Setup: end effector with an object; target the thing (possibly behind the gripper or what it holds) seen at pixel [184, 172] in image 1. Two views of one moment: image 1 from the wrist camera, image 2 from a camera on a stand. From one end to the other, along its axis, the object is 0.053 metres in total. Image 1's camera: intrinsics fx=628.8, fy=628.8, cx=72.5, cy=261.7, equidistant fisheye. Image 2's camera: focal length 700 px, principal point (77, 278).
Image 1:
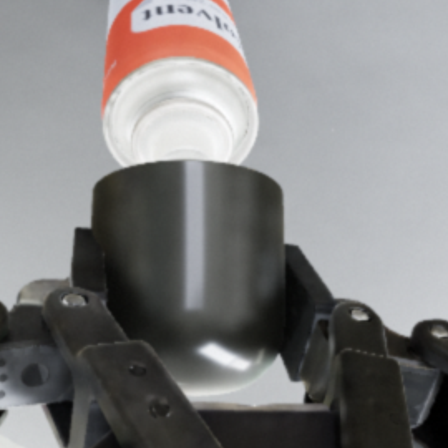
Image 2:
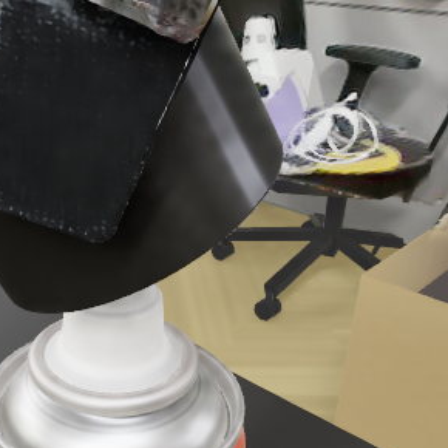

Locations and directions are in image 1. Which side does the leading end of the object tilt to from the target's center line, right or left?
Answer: Right
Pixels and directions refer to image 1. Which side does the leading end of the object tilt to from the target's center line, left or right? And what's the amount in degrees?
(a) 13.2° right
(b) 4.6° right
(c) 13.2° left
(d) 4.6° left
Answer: b
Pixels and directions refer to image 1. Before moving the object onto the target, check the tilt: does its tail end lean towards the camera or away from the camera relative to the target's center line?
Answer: Away
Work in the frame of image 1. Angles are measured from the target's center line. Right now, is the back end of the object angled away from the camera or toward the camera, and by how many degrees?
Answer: Away from the camera, 28.4 degrees
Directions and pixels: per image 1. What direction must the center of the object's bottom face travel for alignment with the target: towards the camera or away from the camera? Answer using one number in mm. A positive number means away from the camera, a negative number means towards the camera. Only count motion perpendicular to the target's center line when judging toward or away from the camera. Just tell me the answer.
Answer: 4
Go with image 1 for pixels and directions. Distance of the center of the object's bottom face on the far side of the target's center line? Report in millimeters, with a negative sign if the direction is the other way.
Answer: -4
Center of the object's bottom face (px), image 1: (187, 196)
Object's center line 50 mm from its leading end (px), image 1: (183, 382)
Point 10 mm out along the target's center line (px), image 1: (186, 194)
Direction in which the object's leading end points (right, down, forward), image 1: [0.06, -0.97, 0.23]
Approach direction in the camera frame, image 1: [0.08, -0.74, 0.67]
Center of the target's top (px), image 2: (113, 291)
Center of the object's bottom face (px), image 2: (135, 211)
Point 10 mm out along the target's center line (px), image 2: (113, 240)
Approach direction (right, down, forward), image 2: [0.02, 0.88, 0.47]
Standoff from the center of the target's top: 15 mm
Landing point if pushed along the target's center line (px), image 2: (133, 289)
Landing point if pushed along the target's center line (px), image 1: (184, 162)
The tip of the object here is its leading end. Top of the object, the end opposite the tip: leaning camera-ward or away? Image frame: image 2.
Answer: Camera-ward
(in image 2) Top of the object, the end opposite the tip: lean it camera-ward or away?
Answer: Away
